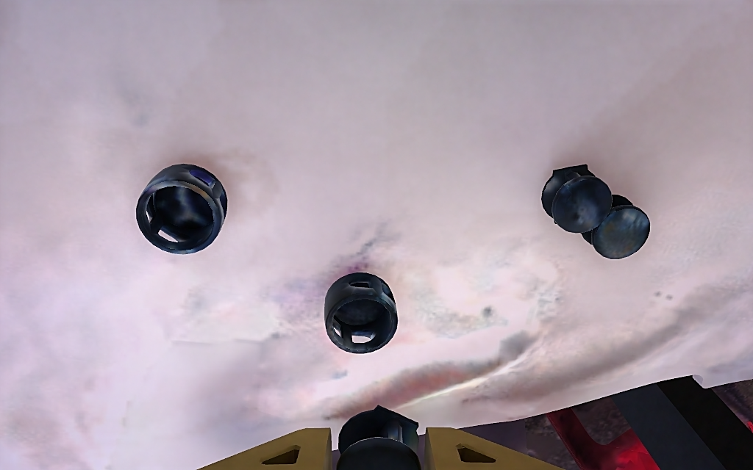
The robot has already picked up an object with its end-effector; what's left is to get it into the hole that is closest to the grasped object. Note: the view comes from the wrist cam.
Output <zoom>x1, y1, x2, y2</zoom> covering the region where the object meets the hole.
<zoom>160, 130, 500, 470</zoom>
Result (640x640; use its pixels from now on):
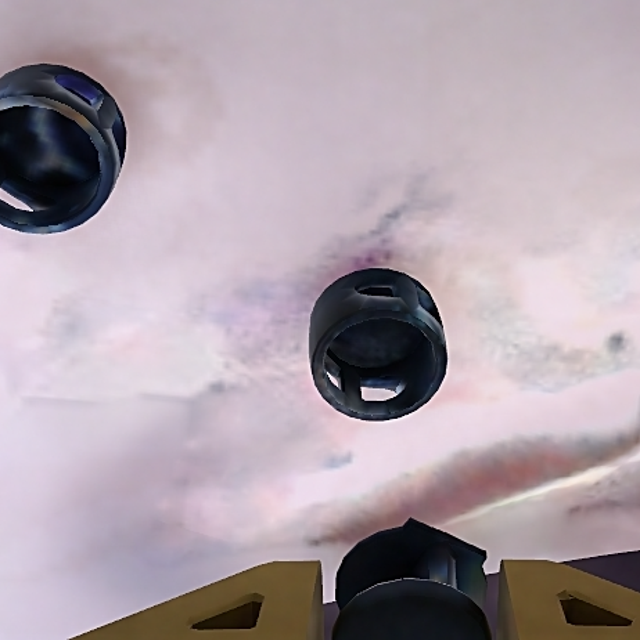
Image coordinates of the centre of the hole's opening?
(380, 367)
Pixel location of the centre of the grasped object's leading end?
(410, 583)
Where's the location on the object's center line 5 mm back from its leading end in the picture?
(411, 628)
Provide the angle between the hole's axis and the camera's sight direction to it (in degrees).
35
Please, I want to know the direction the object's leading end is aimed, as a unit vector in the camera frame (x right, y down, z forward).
[0.00, -0.41, 0.91]
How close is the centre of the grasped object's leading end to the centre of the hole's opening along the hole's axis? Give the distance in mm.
35.4 mm
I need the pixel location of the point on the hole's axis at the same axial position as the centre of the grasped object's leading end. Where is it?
(410, 598)
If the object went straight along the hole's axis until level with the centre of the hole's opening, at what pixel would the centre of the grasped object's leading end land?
(380, 355)
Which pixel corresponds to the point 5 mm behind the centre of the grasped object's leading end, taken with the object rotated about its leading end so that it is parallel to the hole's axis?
(417, 629)
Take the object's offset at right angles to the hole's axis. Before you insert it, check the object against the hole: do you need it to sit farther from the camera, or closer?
Farther
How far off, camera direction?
1.7 mm too close to the camera.
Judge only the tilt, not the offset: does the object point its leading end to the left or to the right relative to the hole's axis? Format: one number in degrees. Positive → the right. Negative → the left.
5
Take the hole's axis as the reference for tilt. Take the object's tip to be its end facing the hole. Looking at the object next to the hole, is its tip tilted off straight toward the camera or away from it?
Its tip is tilted off away from the camera.
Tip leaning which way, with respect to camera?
Away from the camera.
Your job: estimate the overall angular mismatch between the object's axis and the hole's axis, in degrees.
6
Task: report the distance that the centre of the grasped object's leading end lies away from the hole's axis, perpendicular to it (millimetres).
1.7
